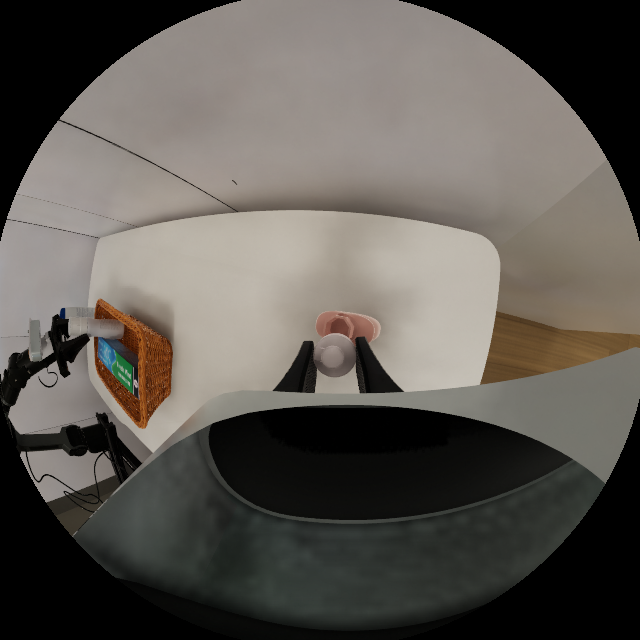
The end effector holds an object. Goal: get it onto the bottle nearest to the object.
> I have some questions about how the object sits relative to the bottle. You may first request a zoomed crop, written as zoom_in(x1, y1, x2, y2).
zoom_in(270, 290, 400, 420)
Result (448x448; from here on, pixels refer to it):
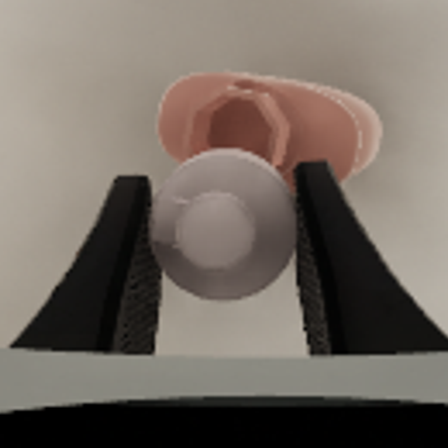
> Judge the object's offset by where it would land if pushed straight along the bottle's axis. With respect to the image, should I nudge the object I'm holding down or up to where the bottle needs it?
up
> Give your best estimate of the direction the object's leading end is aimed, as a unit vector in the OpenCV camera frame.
[0.12, -0.03, 0.99]
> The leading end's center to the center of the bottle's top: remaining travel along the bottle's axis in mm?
Can't tell exactly when looking along the axis: roughly 3 to 20 mm. A side view would help.
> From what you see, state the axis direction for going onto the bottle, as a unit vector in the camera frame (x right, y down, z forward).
[0.31, 0.00, 0.95]
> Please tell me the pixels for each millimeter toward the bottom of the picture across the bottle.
5.0
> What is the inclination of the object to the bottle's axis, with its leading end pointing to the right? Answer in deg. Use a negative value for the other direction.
-11.0
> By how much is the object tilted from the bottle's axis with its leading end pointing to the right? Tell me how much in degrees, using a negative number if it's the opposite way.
-11.0
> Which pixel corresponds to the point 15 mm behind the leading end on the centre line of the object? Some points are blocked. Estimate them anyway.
(221, 231)
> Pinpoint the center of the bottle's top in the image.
(230, 136)
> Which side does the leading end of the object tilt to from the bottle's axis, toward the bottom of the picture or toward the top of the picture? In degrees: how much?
up, 1.8°
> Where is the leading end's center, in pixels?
(226, 215)
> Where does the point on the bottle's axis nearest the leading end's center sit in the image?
(215, 138)
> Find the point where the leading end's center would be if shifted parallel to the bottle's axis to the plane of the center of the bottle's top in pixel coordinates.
(240, 207)
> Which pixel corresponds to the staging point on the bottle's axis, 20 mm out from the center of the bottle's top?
(203, 140)
